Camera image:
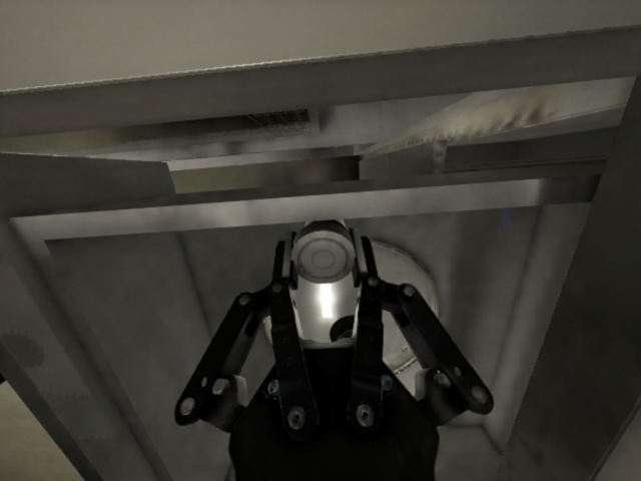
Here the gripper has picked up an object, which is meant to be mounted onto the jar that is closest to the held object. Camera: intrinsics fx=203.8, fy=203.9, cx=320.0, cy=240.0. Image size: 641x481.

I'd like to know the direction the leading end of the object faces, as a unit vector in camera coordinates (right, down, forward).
[0.00, -0.51, 0.86]

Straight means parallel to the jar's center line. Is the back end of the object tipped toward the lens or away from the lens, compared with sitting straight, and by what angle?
Away from the lens, 12°

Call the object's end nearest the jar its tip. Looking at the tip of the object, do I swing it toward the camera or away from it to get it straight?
Away

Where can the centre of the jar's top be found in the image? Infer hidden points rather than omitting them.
x=325, y=242

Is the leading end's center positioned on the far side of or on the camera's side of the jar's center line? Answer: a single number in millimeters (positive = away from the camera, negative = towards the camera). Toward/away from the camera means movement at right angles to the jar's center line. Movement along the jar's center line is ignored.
-6

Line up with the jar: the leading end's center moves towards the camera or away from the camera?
away

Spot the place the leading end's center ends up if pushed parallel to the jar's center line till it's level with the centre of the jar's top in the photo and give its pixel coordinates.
x=322, y=236

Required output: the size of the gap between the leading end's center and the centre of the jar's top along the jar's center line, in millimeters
28 mm

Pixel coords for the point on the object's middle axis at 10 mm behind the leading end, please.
x=323, y=257

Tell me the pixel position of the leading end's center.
x=323, y=248

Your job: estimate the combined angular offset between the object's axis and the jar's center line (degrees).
12°
